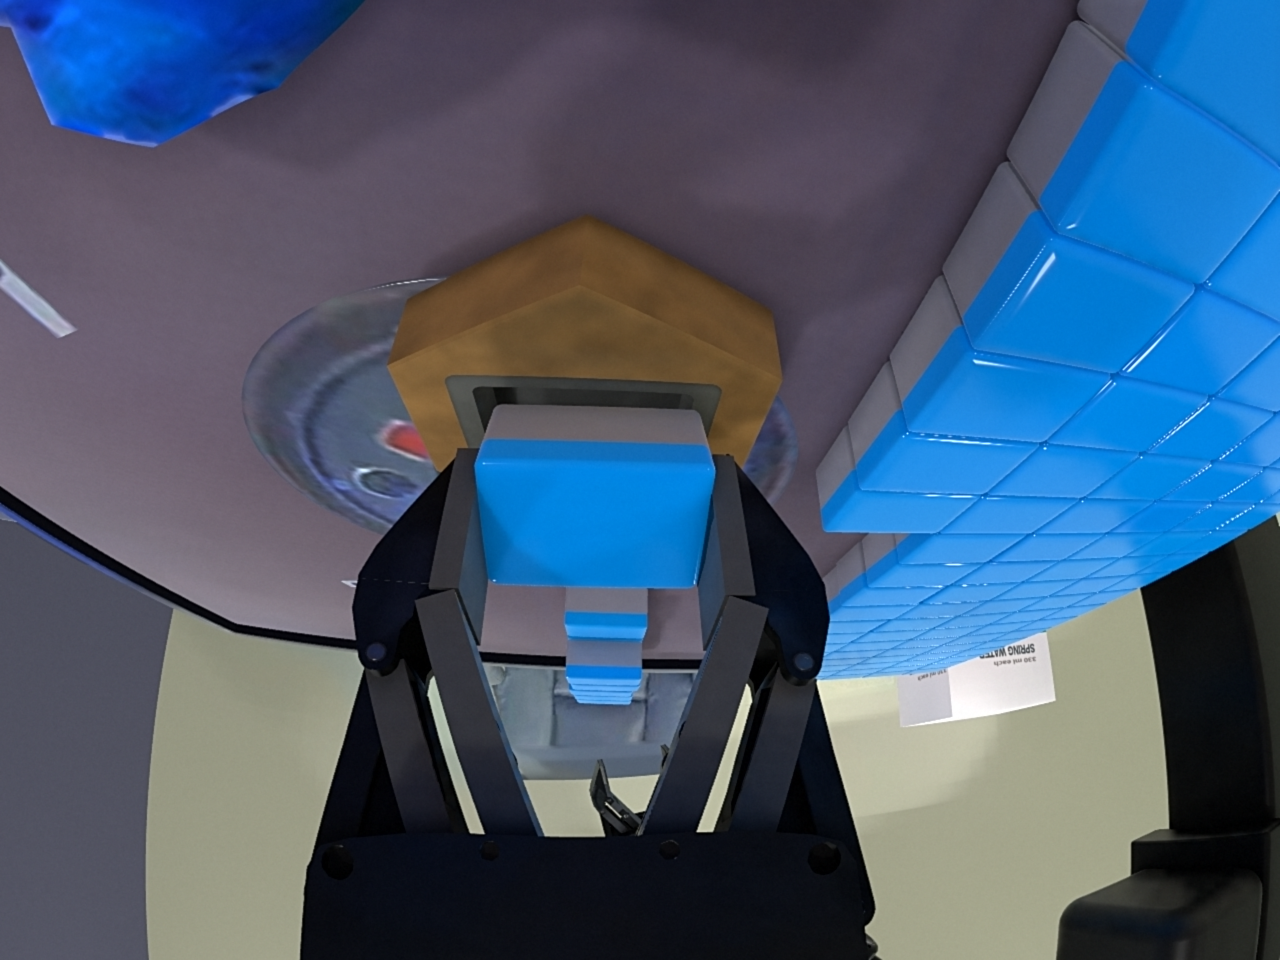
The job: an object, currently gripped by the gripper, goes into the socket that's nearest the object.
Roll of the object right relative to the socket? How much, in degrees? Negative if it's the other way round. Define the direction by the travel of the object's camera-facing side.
0.3
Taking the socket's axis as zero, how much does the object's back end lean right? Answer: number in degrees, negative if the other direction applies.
0.2
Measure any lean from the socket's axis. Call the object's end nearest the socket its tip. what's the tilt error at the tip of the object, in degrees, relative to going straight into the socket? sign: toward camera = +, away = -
-29.6°
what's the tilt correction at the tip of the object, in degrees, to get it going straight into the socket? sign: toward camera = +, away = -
+29.6°
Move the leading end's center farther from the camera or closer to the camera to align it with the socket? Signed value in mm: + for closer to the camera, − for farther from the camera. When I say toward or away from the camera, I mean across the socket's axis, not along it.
-2.4
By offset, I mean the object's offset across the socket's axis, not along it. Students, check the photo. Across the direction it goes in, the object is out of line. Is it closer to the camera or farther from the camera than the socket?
Closer
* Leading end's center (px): [595, 467]
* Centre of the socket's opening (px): [583, 432]
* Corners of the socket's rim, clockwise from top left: [470, 386], [695, 394], [675, 470], [494, 463]
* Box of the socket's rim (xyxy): [470, 386, 695, 470]
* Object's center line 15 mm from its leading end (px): [594, 501]
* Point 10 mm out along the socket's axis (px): [581, 464]
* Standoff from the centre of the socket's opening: 11.8 mm
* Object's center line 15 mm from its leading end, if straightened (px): [592, 520]
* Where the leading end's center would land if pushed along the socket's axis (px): [597, 428]
